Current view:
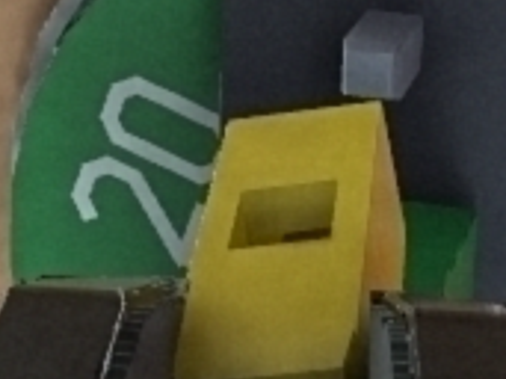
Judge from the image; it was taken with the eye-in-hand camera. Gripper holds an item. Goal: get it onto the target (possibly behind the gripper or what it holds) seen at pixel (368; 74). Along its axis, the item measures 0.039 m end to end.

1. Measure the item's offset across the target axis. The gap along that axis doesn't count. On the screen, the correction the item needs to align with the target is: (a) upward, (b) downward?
(a) upward
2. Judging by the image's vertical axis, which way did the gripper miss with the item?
Down
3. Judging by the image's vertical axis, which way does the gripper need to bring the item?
Up
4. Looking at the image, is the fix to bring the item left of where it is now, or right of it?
The fix is to bring it left.
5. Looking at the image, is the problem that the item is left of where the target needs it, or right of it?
It's right of it.
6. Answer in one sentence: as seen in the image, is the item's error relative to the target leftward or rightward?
Its error is rightward.
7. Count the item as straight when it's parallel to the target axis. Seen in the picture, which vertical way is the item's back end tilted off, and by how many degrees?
Down, 7°
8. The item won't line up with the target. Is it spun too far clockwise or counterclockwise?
It's spun 11° too far counterclockwise.
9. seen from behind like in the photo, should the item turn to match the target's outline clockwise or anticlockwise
clockwise
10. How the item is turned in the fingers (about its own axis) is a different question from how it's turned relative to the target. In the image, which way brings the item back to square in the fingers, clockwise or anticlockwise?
clockwise
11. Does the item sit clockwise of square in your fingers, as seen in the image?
No
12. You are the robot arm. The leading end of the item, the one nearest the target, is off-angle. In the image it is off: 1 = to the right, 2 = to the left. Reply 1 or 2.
2
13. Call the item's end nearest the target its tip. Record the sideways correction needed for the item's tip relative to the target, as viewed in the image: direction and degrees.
Right, 10°
